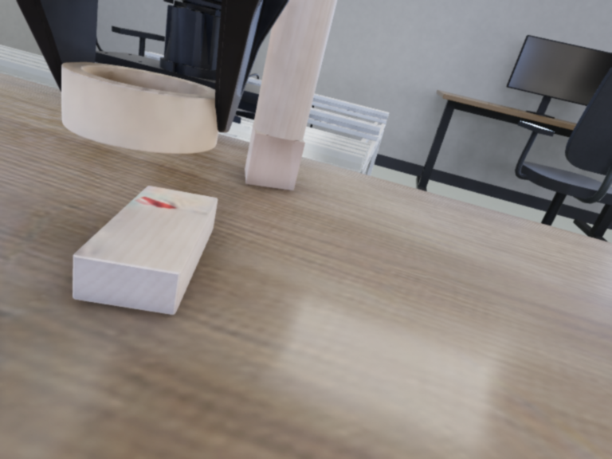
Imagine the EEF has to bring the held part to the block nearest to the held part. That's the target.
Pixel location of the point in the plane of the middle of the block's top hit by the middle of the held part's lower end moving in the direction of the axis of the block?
[139, 225]
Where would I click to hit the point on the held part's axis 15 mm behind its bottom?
[148, 79]
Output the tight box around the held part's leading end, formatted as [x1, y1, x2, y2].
[62, 113, 216, 154]
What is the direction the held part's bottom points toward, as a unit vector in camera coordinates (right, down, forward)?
[-0.23, 0.89, 0.39]
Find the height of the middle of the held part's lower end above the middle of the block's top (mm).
31 mm
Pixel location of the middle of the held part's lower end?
[144, 132]
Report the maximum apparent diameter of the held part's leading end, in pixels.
156 px
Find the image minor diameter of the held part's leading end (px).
35 px
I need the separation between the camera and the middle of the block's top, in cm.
14.6 cm
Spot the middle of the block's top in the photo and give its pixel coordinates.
[160, 219]
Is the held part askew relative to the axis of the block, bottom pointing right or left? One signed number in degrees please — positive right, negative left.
-1
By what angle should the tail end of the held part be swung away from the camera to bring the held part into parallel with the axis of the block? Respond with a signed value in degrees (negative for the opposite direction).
-1
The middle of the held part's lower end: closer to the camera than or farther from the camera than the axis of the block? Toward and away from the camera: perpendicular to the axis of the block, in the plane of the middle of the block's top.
Closer
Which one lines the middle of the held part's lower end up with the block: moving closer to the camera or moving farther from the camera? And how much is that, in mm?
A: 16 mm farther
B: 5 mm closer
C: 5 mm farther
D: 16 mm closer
C
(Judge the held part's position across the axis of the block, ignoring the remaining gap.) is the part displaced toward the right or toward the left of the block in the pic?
toward the left
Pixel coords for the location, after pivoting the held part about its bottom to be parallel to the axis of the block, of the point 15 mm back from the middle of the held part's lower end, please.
[147, 79]
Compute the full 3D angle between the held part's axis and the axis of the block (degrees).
1°
